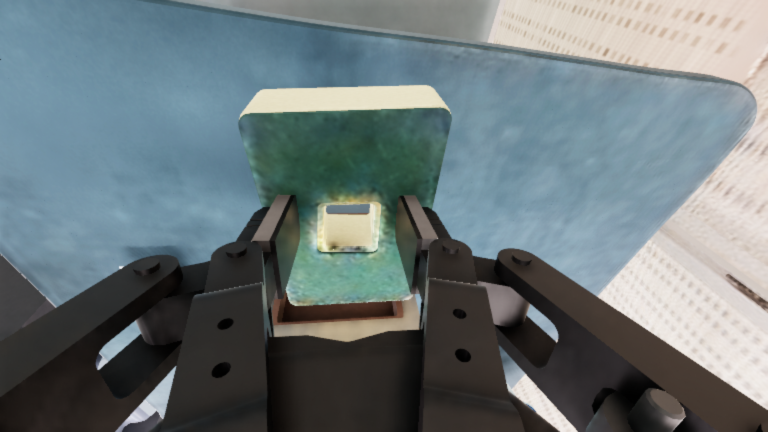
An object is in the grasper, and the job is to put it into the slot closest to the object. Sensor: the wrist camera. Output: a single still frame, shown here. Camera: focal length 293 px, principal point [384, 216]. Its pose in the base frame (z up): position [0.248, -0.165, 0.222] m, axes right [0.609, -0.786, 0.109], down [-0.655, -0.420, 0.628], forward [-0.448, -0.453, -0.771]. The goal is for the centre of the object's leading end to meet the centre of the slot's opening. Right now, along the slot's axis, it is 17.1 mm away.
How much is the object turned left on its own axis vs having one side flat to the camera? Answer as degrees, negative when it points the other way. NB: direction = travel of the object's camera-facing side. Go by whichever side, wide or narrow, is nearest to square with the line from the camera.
1
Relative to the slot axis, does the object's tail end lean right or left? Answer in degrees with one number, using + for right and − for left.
-1
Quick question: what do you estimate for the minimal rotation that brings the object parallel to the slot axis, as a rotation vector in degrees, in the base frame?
[0, 0, -1]
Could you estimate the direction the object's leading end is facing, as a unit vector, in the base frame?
[-0.82, -0.57, 0.00]
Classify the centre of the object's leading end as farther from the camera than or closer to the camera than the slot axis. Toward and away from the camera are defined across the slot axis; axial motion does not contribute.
Closer
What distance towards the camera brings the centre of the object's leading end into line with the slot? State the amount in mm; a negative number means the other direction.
-3.0
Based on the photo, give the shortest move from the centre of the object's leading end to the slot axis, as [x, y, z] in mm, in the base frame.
[-4.5, 6.8, -3.0]
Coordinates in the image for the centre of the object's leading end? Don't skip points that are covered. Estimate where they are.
[351, 284]
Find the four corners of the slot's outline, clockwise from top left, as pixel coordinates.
[284, 281], [391, 277], [398, 315], [276, 322]
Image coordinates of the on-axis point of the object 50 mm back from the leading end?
[350, 221]
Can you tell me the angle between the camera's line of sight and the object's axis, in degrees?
38°
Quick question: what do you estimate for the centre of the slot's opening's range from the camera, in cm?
19.8 cm
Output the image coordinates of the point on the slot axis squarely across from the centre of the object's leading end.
[338, 281]
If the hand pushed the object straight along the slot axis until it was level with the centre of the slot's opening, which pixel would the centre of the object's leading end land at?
[351, 301]
